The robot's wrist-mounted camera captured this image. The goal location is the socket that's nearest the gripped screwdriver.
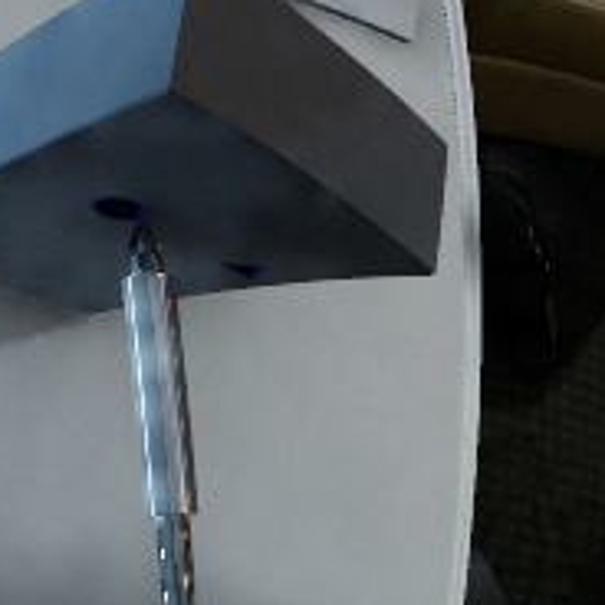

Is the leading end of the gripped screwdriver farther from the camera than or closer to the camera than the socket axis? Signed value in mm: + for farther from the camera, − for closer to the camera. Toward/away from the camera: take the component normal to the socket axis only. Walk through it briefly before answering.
Leading end at (141, 224), socket at (121, 209)
Gap along the axis ≈ 3.8 mm
Pushed straight in, it lands at (144, 207)
Its miss has a component of 5.0 px closer to the camera
Scale that way ≈ 1.95 px/mm
Offset = 5.0 / 1.95 = 2.6 mm
Final answer: -2.6
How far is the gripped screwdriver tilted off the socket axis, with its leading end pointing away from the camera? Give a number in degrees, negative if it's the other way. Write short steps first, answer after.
If it were straight, the gripped screwdriver would be seen about 67° from end-on
It's seen about 64° from end-on
Its rear end leans 67 - 64 = 3° closer to the camera, so its leading end points farther from the camera
Final answer: 3
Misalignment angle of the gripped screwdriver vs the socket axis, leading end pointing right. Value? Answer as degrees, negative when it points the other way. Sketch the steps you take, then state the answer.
Leading end at (141, 224)
50 mm back along its center line: (167, 464)
If it were straight, that would be at (102, 462)
The difference has a component of 64.4 px right
At about 5.49 px/mm, that's 64.4 / 5.49 = 11.7 mm
Its rear end leans asin(11.7 / 50) = 14° that way, so its leading end points left
Final answer: -14
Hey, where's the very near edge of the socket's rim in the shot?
(122, 199)
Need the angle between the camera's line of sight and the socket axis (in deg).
66°
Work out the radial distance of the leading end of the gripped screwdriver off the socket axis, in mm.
5.0 mm
